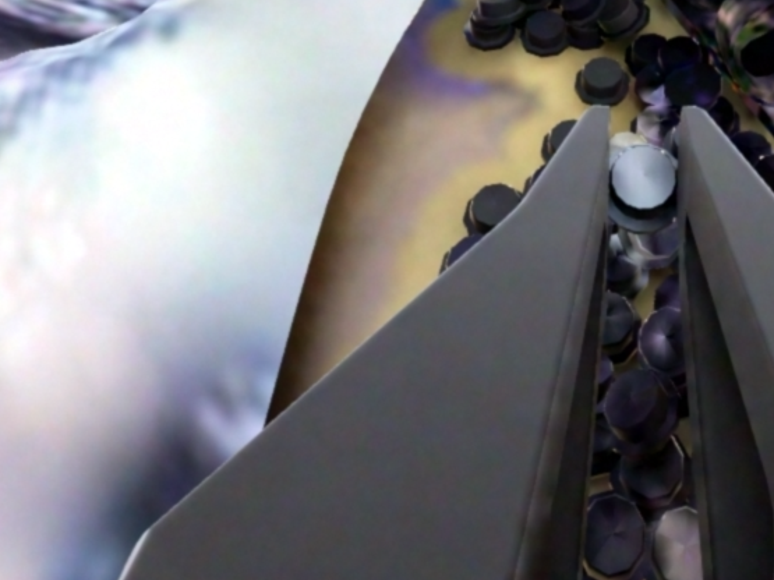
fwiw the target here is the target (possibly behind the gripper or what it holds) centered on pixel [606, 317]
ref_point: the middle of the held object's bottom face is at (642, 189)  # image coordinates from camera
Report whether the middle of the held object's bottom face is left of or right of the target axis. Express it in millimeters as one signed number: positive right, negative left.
4.3
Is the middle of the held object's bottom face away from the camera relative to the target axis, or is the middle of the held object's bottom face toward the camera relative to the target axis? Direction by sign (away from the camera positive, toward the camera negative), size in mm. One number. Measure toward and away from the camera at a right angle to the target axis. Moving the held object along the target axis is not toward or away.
2.5
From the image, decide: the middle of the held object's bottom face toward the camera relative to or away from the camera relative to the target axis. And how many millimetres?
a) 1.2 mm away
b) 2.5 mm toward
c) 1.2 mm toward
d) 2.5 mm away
d
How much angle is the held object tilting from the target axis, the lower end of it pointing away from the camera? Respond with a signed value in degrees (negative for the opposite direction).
13
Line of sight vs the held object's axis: 20°
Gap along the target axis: 35.3 mm
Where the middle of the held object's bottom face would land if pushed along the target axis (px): (631, 304)
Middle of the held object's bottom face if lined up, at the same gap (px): (612, 201)
